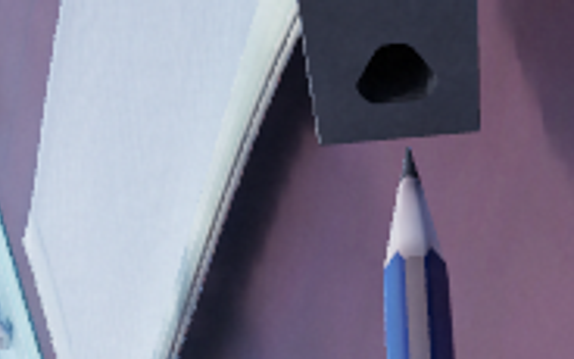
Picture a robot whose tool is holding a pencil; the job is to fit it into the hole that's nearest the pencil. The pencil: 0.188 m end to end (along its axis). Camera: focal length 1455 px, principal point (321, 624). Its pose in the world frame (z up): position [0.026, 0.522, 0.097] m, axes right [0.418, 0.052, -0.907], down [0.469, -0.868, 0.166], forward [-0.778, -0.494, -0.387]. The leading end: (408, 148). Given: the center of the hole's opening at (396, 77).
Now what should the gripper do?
Swing the pencil's rear end 5 degrees away from the camera, pivoting on its leading end. Shift the pencil 1.0 mm left and 8.7 mm toward the camera. Then slide it straight in.
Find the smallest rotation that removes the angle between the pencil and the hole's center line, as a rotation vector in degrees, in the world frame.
[2, 0, -4]
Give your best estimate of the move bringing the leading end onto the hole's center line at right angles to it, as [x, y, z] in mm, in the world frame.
[3.6, 6.9, 3.9]
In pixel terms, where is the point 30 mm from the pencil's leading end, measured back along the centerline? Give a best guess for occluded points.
(419, 345)
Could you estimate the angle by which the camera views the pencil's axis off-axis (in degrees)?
42 degrees
